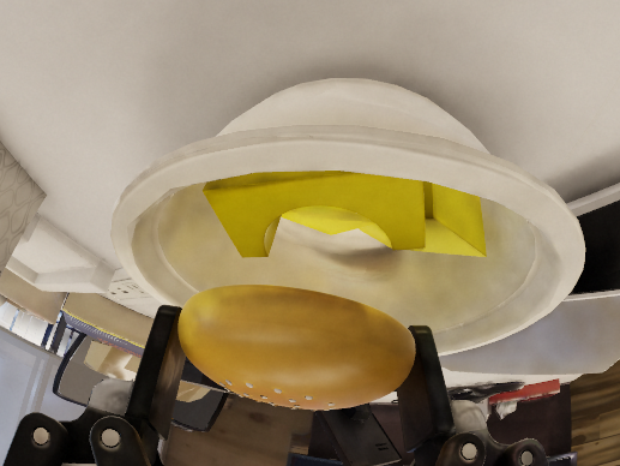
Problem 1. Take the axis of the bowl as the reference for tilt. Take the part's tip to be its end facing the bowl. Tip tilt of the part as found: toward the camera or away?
As found, the tip is tilted 6° away from the camera.
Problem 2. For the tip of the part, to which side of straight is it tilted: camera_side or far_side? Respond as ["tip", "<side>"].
["tip", "far_side"]
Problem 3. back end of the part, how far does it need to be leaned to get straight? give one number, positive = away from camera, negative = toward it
+6°
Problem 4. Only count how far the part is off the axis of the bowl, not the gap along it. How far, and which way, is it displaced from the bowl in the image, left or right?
13.3 mm left
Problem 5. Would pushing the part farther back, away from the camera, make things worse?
No
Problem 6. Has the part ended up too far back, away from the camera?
No
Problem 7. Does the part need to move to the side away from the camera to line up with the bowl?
Yes
